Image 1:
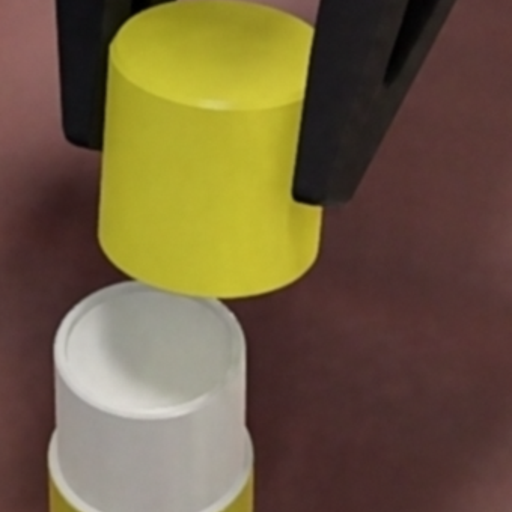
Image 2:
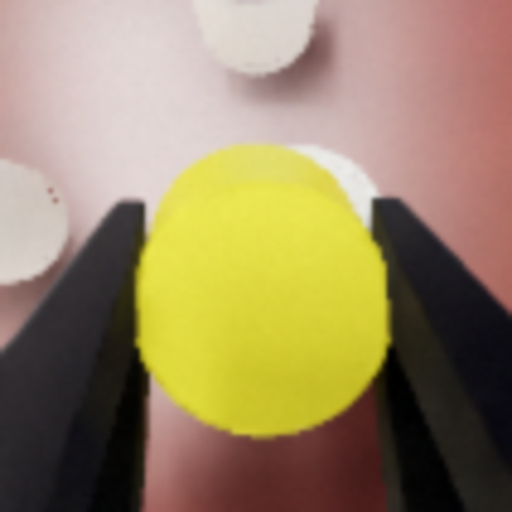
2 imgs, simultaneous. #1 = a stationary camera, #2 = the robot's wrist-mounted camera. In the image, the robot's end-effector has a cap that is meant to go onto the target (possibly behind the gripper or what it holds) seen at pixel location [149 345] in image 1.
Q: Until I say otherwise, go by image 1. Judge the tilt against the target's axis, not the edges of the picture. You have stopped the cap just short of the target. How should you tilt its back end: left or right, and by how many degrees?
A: Left, 3°

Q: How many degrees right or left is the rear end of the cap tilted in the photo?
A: 3° right.

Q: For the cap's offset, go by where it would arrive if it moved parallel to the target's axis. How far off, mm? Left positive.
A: -6.7 mm

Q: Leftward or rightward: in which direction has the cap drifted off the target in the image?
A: Rightward

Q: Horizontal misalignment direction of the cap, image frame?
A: right

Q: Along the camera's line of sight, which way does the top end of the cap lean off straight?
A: Away from the camera

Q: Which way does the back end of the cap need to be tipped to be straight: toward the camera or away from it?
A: The back end needs to be tipped toward the camera.

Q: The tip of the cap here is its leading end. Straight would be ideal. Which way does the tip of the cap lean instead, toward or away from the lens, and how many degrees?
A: Toward the lens, 14°
